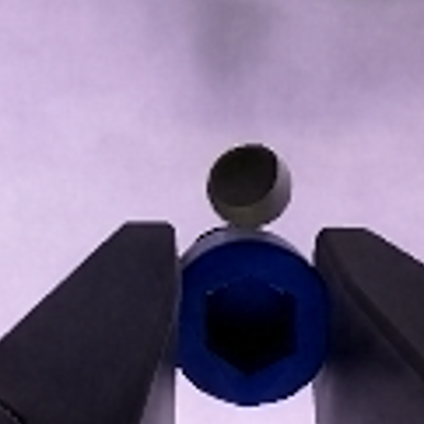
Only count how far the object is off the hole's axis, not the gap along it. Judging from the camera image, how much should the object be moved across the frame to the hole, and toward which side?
3 mm toward the right

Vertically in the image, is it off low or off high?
Low

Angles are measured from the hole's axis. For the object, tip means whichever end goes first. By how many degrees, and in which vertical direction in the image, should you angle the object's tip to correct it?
3.5° up
